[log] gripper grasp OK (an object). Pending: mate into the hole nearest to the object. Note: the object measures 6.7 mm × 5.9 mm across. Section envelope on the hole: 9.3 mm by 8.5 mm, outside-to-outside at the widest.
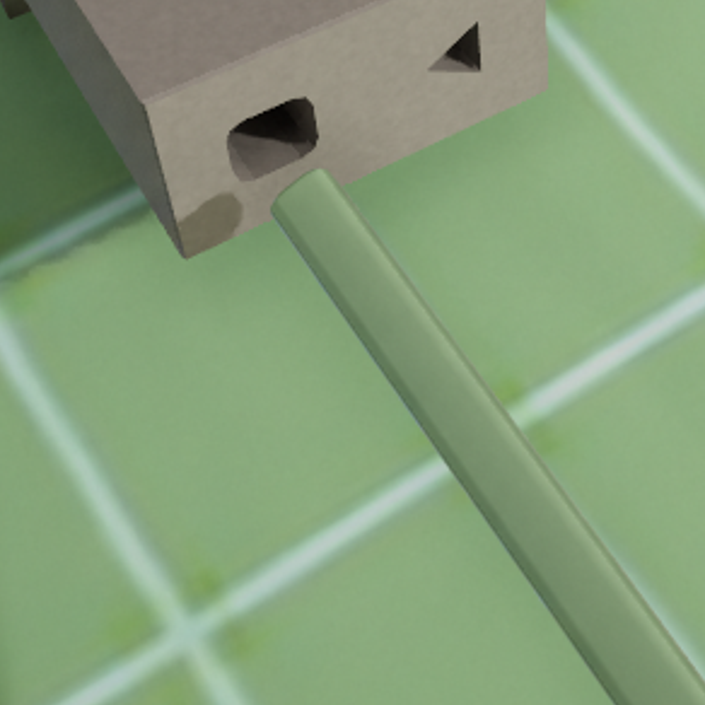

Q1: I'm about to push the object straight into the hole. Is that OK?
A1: Not yet. Roll the object 20.7 deg clockwise, as seen from its rear end. Then guide it straight in.
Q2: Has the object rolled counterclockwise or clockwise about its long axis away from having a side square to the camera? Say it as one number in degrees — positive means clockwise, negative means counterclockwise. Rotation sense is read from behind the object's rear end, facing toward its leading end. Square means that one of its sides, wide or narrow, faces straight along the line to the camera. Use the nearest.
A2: -4.4
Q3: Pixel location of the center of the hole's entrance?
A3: [273, 140]
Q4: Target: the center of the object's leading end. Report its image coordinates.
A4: [302, 194]
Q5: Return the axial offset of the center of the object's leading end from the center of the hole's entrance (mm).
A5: 8 mm
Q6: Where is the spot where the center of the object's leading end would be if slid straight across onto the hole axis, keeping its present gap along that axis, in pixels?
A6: [308, 190]
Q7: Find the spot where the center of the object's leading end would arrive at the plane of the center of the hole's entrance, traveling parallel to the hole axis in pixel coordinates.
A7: [267, 143]
